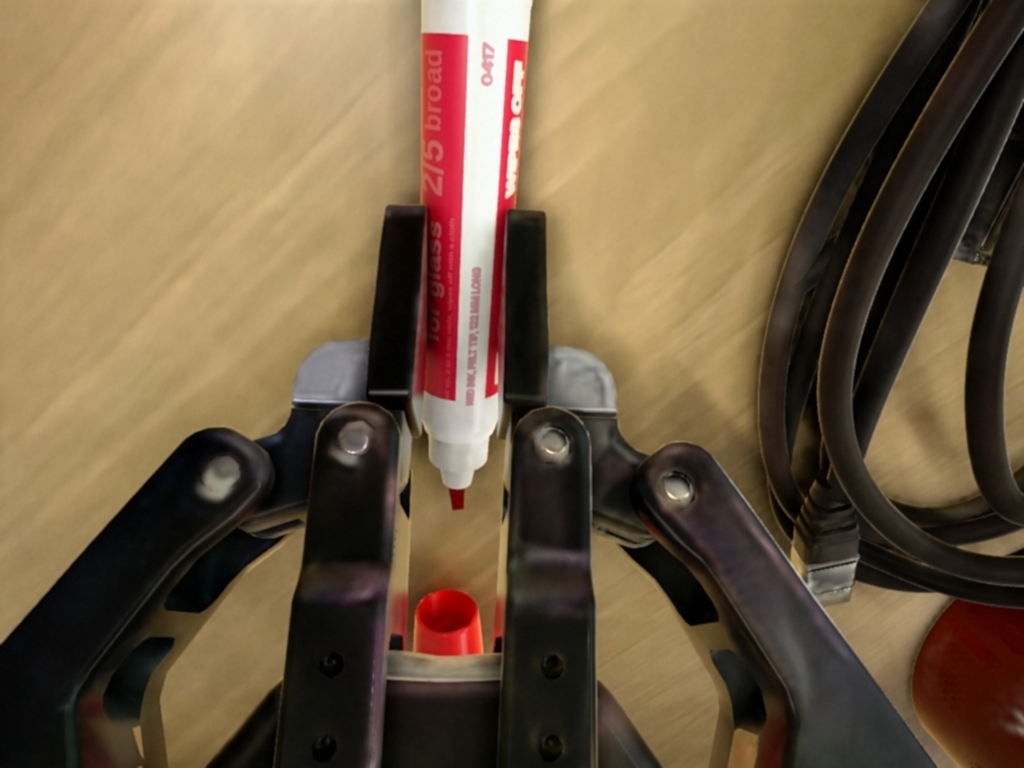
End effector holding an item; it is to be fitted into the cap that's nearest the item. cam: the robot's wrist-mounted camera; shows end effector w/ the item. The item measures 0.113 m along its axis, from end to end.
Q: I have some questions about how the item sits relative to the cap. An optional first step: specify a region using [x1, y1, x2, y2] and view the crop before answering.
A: [280, 350, 590, 660]
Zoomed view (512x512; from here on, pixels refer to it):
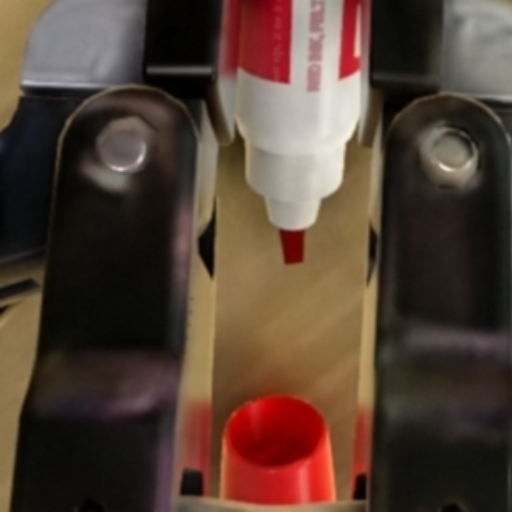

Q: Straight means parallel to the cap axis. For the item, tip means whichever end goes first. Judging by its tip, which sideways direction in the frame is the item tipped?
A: Left

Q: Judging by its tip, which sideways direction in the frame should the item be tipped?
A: Right

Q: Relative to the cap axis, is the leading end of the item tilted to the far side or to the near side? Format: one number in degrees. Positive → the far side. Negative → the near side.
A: +1

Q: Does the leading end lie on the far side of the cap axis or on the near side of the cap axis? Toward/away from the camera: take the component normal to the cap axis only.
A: far side
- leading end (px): [292, 258]
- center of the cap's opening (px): [275, 431]
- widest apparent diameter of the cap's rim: 94 px
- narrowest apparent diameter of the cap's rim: 67 px
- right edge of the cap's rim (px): [322, 427]
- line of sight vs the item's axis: 54°
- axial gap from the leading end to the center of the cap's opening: 30.3 mm
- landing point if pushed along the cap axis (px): [298, 425]
